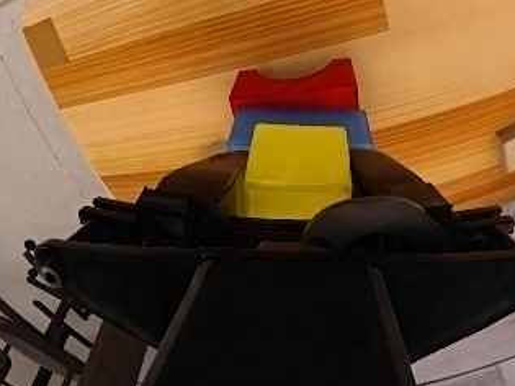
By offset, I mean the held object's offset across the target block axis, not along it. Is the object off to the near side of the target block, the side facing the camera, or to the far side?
near
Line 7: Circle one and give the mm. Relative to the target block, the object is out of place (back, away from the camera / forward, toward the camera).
Forward, toward the camera, 20.7 mm
